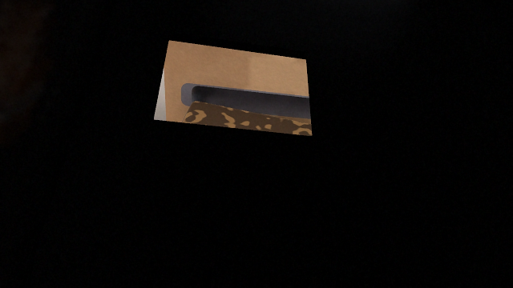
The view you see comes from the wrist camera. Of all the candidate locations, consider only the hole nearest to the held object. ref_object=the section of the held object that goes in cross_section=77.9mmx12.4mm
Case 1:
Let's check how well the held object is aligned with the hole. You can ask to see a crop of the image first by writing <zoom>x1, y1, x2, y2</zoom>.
<zoom>110, 0, 370, 260</zoom>
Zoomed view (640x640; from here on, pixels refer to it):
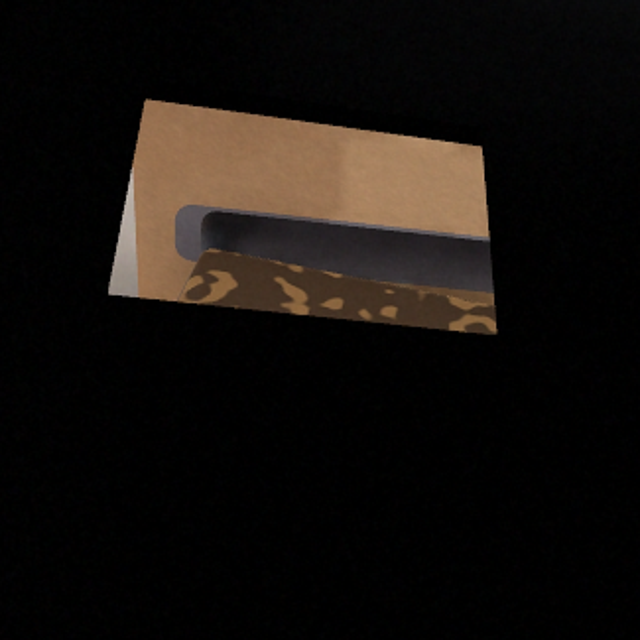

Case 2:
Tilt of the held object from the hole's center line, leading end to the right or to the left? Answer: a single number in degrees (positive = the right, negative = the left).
9

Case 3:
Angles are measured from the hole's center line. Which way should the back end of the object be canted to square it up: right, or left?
It should be canted right.

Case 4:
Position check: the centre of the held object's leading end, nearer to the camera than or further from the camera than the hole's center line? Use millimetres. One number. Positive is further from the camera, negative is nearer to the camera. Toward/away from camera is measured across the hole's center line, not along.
2

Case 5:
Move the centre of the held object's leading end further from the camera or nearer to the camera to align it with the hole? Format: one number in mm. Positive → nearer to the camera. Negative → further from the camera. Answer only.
2

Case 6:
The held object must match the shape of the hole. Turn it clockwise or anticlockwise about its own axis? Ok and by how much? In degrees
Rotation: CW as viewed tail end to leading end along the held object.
0°
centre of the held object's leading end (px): (368, 294)
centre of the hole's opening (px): (366, 252)
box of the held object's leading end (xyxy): [205, 242, 537, 345]
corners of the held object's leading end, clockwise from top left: (206, 242), (537, 310), (524, 345), (205, 280)
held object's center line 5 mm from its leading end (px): (364, 308)
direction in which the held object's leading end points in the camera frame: [0.15, -0.65, 0.75]
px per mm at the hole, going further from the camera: 3.5
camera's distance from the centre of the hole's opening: 20.0 cm
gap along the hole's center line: 15 mm
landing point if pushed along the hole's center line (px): (366, 259)
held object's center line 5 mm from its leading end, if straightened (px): (368, 308)
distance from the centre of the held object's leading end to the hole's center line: 2 mm
